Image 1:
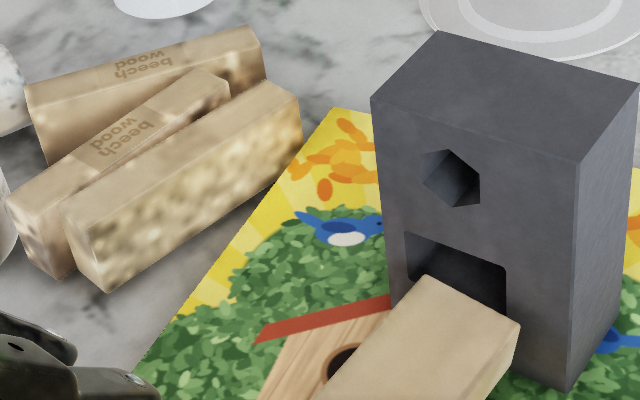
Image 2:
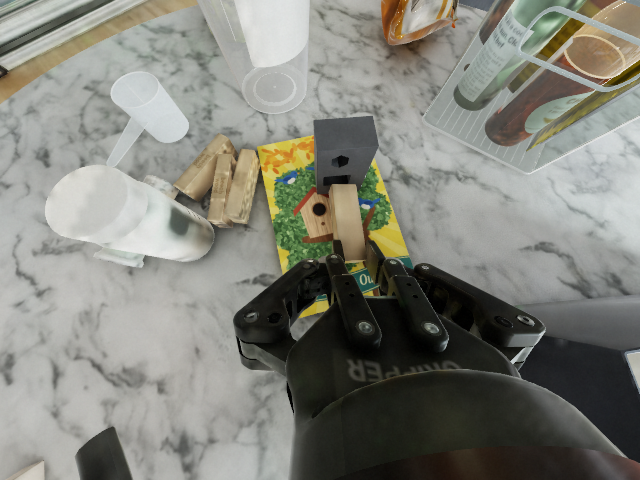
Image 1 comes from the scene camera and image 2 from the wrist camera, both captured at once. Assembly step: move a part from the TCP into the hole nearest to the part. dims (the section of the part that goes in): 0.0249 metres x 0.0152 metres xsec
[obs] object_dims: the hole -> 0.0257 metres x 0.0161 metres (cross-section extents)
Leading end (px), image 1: [468, 318]
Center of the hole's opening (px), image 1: [454, 273]
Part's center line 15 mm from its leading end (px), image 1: [433, 361]
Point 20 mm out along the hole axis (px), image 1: [408, 332]
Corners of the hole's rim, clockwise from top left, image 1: [403, 229], [506, 267], [506, 318], [408, 279]
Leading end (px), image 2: [341, 187]
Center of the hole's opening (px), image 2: [336, 180]
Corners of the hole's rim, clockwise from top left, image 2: [323, 176], [351, 174], [348, 183], [323, 185]
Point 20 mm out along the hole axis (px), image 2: [339, 199]
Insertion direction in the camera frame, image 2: [-0.10, -0.97, 0.23]
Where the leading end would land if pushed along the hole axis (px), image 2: [341, 184]
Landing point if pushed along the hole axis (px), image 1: [477, 305]

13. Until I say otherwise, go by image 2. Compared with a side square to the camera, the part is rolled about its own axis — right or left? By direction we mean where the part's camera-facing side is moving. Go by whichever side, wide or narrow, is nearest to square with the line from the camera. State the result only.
Right

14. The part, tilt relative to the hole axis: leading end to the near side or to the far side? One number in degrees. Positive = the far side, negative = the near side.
1

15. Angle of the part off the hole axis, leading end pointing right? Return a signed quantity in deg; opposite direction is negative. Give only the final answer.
0

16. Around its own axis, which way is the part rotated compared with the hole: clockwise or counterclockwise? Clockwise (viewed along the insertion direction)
Clockwise

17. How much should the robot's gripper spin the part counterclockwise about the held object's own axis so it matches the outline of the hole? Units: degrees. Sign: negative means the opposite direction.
9

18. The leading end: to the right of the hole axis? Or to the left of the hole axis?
Right

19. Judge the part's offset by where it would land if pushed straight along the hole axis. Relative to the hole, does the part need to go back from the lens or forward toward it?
Forward toward the lens, 8.4 mm.

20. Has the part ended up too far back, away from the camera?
Yes

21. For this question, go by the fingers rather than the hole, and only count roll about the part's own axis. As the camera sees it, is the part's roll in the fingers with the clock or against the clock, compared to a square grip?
with the clock

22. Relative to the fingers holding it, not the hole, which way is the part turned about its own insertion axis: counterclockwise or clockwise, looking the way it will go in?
Clockwise

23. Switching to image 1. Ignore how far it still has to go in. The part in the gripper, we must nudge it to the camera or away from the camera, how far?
To the camera, 4.3 mm.
